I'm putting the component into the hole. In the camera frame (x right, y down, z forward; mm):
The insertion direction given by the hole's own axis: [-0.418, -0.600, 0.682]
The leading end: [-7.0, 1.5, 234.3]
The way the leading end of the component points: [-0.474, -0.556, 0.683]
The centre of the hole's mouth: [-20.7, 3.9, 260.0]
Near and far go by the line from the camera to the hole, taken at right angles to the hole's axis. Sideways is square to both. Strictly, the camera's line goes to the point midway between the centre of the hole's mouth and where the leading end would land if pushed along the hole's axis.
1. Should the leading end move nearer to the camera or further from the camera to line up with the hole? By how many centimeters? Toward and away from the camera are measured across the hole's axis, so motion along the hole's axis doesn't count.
Further, 1.57 cm

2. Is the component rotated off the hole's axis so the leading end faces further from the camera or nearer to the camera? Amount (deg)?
Further, 0.5°

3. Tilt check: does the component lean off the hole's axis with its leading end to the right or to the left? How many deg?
Left, 4.0°

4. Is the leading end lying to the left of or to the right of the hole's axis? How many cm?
Right, 1.15 cm
